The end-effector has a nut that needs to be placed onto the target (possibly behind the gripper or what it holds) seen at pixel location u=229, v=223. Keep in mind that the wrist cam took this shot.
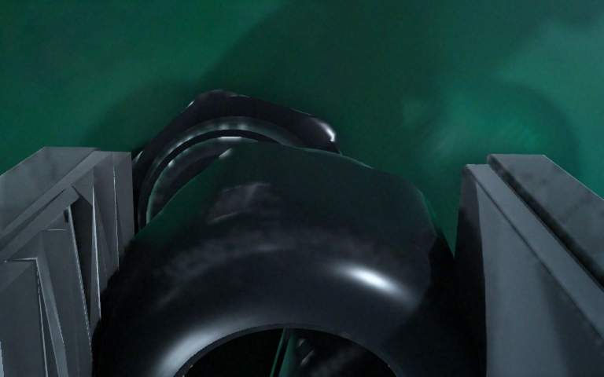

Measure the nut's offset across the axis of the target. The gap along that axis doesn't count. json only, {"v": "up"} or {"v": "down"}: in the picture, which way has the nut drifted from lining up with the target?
{"v": "down"}

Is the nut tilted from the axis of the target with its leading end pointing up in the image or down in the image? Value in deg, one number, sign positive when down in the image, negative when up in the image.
-21

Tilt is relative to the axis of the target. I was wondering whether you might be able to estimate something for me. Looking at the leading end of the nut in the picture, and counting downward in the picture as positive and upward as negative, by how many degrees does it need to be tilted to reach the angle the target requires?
+21°
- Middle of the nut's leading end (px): (291, 284)
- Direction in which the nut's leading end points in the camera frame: [-0.01, -0.40, 0.92]

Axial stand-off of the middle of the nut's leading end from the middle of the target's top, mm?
Can't tell exactly when looking along the axis: roughly 3 to 14 mm. A side view would help.
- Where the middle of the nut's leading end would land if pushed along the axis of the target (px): (290, 272)
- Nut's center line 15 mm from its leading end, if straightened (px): (292, 310)
